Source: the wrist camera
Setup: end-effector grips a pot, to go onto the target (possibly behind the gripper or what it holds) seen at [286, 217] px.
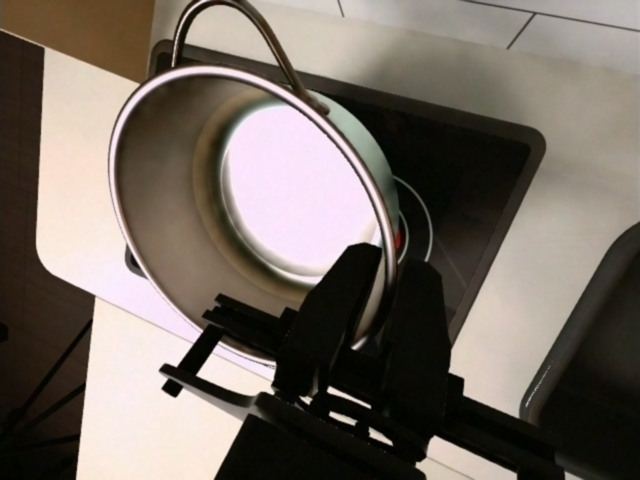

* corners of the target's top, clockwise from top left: [157, 49], [534, 144], [419, 392], [129, 264]
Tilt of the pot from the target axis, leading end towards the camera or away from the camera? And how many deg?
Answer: 11° towards
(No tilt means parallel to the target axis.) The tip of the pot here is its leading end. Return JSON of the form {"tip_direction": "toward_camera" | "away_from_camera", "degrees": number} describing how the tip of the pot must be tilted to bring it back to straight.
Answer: {"tip_direction": "away_from_camera", "degrees": 11}
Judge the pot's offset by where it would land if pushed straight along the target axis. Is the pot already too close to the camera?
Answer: Yes
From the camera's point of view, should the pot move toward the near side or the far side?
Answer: Toward the far side.
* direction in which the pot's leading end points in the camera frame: [0.37, -0.44, 0.82]
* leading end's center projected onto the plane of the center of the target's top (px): [321, 199]
